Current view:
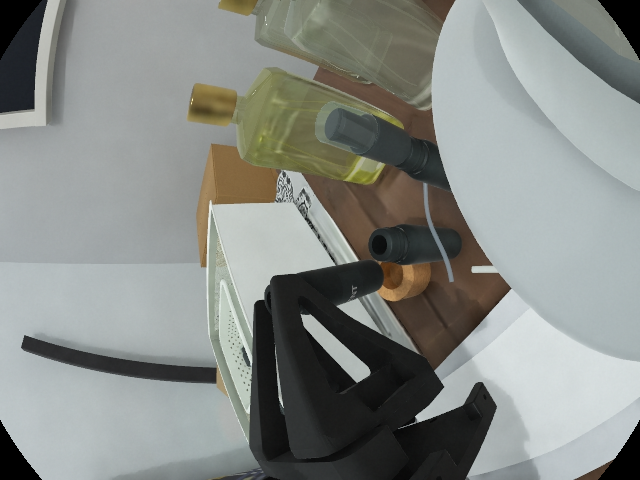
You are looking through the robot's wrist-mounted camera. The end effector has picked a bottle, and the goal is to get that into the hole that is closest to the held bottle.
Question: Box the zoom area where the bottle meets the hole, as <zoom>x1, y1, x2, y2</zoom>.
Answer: <zoom>260, 190, 430, 360</zoom>
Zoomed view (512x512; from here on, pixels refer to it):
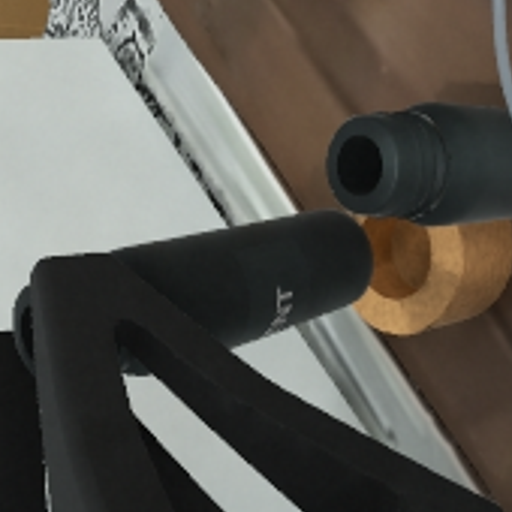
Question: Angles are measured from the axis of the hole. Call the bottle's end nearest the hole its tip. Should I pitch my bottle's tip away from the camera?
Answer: No.
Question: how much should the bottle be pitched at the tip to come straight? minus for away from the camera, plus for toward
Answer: +7°
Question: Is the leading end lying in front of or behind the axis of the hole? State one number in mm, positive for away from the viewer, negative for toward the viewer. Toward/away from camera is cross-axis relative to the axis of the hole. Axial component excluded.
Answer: -1.8
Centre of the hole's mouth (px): (393, 251)
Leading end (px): (335, 257)
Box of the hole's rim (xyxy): [357, 203, 431, 300]
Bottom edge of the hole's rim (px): (398, 300)
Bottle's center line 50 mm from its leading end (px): (177, 300)
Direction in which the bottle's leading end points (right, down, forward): [0.74, -0.06, 0.67]
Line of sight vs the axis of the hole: 40°
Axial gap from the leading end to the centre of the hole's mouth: 23.4 mm
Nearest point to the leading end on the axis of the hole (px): (330, 260)
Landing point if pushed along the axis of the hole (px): (398, 248)
